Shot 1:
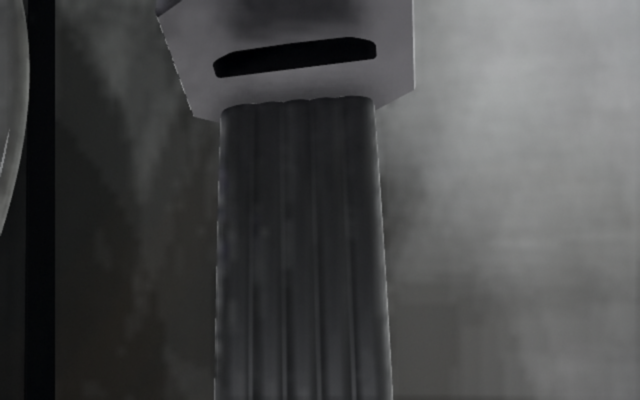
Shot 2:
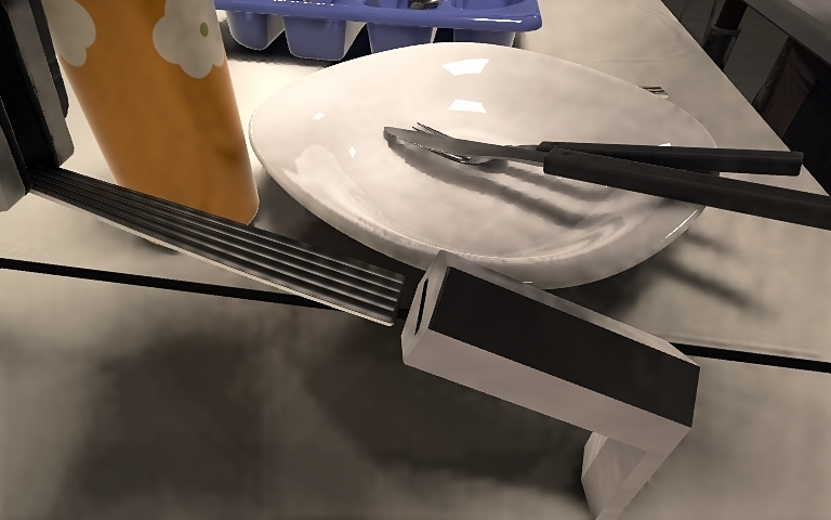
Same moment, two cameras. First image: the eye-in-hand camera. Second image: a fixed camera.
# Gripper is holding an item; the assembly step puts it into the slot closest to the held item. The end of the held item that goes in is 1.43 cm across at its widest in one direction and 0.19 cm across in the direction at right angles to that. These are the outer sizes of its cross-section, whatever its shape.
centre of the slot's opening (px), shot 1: (293, 56)
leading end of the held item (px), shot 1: (297, 100)
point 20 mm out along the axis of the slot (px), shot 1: (302, 229)
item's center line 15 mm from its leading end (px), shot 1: (300, 244)
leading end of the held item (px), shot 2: (401, 300)
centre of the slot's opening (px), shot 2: (422, 303)
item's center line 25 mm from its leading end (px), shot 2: (291, 264)
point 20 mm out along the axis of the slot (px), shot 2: (335, 270)
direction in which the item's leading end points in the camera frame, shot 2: [0.95, 0.32, 0.06]
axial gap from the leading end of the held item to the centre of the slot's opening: 4 mm
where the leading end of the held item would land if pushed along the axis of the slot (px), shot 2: (419, 307)
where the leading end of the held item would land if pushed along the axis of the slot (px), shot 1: (295, 67)
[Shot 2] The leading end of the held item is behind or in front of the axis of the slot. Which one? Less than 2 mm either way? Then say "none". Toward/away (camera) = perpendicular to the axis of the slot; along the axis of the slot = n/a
none
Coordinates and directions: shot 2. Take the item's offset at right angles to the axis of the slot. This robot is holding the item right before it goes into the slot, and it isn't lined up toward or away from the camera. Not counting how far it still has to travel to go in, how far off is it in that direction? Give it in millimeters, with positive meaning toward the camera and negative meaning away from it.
-1 mm
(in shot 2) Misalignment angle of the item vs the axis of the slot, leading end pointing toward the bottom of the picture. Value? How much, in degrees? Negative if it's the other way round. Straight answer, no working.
-3
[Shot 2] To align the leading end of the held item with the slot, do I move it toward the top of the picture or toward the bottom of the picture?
up
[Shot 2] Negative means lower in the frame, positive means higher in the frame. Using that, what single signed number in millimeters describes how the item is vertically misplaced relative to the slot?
-1 mm
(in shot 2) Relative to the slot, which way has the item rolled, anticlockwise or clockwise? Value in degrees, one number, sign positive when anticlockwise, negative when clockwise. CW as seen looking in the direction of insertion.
-2
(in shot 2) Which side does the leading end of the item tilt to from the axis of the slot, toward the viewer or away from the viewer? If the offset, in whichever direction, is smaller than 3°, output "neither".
toward
